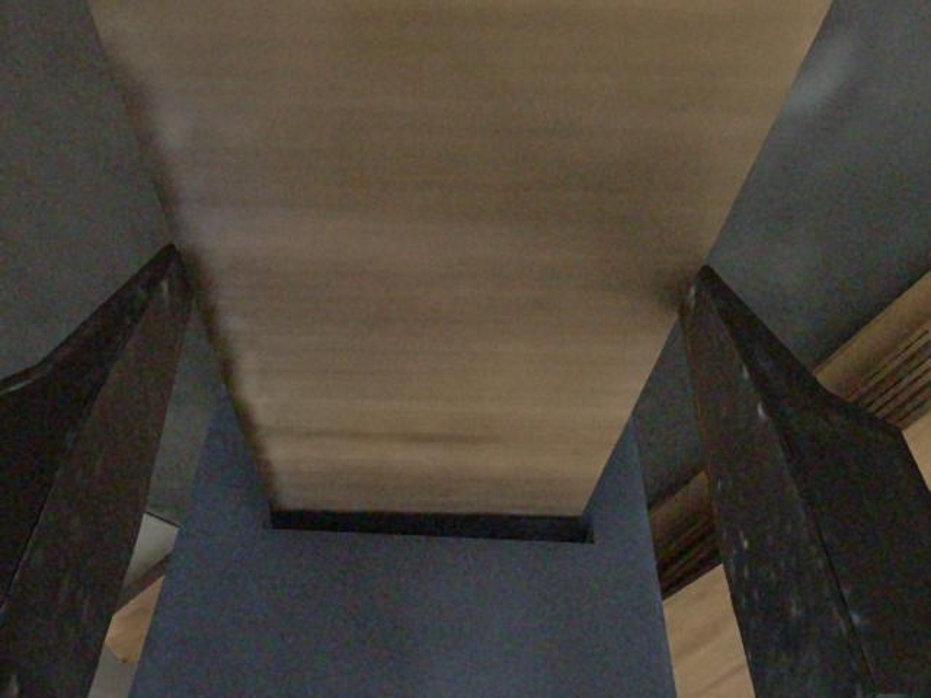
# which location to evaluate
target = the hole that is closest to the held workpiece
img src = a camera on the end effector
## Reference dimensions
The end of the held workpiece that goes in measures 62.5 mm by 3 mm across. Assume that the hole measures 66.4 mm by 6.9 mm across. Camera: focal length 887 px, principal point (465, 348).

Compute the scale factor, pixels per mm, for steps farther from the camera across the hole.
4.1
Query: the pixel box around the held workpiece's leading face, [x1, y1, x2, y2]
[270, 497, 578, 520]
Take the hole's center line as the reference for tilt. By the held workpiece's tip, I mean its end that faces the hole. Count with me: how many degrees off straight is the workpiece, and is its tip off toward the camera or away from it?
15.1 degrees, away from the camera.
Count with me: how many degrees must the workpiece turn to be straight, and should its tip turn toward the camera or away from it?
15.1 degrees, toward the camera.
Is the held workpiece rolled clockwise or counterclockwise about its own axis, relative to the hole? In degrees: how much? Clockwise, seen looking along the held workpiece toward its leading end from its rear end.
Counterclockwise, 1.7°
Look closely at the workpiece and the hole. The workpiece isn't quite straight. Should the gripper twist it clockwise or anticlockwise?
clockwise
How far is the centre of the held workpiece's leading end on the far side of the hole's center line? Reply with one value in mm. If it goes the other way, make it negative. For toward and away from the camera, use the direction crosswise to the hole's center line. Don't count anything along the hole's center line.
2.2
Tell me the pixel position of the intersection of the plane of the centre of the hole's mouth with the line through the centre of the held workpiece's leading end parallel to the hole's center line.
(425, 512)
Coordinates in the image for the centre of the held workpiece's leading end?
(425, 508)
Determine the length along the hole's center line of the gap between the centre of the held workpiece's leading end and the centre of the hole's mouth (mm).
1.3 mm
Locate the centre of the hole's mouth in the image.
(429, 521)
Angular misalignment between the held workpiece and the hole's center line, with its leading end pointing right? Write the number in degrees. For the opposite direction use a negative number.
-1.0
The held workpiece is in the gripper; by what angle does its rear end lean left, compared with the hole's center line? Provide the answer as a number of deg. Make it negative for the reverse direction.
-1.0
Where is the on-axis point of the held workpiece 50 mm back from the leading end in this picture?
(435, 391)
